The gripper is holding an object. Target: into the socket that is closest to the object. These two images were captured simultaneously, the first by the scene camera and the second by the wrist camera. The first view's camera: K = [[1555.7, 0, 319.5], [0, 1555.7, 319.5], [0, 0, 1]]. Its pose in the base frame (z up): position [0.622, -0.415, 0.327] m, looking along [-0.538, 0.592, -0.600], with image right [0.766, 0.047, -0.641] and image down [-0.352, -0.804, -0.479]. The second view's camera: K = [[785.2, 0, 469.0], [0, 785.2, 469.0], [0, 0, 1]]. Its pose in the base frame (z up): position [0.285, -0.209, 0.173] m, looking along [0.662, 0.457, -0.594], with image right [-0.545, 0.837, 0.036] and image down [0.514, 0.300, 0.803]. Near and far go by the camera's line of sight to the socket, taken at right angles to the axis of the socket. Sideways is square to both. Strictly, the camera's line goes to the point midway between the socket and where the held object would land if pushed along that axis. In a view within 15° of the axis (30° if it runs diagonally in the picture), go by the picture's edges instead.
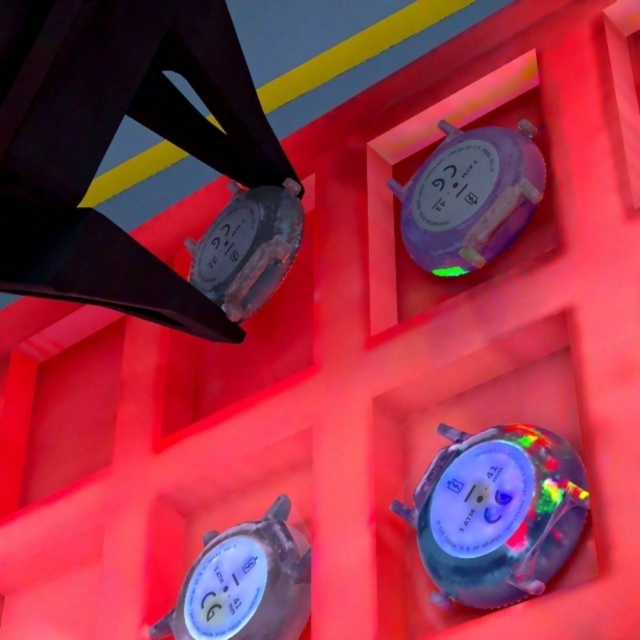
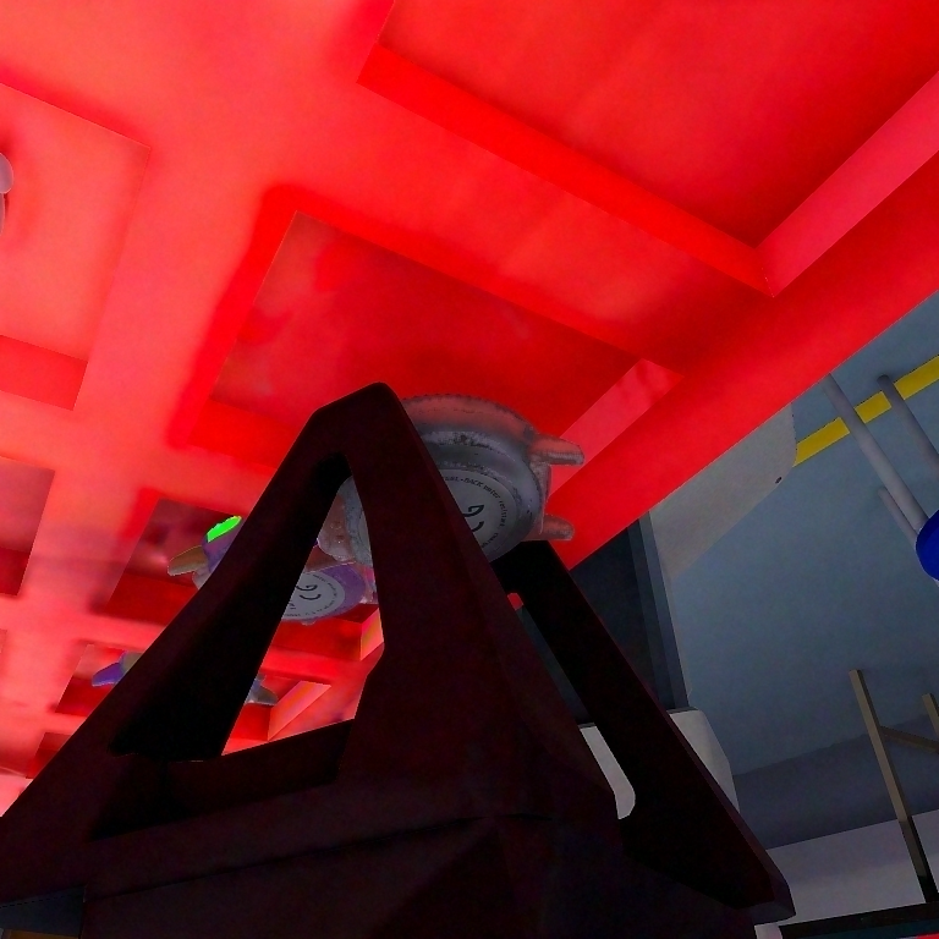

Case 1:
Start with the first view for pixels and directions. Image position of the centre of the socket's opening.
(239, 304)

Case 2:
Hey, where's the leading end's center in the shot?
(256, 262)

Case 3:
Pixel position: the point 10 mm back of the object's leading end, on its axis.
(229, 245)

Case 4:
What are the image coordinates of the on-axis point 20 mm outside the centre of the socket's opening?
(189, 269)

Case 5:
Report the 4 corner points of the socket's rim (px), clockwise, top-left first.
(175, 253), (316, 171), (314, 365), (159, 442)

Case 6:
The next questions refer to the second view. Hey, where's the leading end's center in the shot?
(431, 475)

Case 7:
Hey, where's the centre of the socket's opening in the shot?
(427, 409)

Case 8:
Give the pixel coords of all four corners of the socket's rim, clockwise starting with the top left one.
(292, 205), (686, 375), (508, 533), (185, 442)

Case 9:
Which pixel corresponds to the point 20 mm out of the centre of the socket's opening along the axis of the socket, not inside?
(427, 506)

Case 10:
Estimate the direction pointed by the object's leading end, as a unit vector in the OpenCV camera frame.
[-0.15, -0.74, 0.66]

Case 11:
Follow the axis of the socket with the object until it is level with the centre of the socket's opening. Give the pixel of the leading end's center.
(431, 453)

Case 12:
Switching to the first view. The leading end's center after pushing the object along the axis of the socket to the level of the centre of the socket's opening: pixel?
(268, 271)

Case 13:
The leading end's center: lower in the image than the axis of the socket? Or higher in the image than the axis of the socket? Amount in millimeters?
12 mm higher

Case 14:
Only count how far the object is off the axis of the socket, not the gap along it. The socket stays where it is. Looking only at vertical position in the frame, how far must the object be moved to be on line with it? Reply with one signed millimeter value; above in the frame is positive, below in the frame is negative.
-12 mm

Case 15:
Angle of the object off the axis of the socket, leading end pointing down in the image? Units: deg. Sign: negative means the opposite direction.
-4

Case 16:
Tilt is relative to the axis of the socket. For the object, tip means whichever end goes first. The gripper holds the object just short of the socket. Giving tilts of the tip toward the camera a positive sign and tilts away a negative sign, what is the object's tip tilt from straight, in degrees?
+7°

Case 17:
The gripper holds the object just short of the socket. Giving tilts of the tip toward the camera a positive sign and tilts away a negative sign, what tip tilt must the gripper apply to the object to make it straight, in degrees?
-7°

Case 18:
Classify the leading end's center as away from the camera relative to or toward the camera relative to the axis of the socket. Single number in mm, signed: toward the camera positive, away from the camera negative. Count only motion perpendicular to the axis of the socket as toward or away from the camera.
2

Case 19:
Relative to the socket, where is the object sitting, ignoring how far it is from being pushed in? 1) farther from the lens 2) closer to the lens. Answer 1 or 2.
2

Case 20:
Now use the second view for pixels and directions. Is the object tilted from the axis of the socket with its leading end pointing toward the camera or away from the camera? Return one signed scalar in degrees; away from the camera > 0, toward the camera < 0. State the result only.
6

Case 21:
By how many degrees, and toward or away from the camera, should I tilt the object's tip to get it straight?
6 degrees, toward the camera.

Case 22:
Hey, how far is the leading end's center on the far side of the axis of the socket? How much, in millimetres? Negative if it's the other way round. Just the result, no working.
12

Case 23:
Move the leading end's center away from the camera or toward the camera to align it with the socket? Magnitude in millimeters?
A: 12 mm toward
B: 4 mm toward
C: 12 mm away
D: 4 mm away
A
